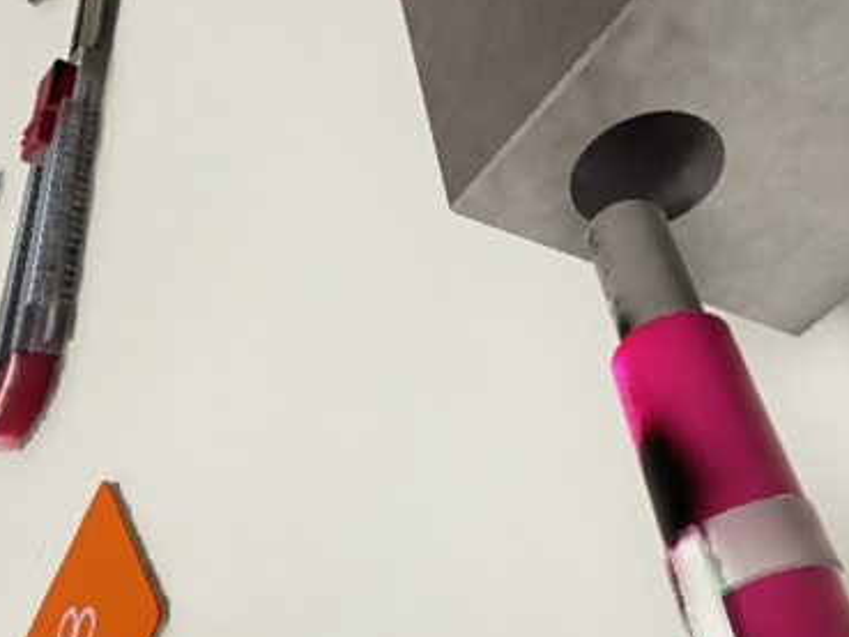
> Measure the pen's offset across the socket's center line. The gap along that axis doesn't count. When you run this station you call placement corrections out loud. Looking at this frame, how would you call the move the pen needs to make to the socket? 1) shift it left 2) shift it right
2

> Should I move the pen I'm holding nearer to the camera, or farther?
I should move it nearer.

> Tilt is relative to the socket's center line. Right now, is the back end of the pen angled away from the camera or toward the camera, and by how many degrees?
Toward the camera, 1.9 degrees

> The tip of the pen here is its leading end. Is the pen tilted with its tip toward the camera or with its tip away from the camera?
It's tilted 1.9° with its tip away from the camera.

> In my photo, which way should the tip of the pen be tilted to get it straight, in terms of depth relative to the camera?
Toward the camera
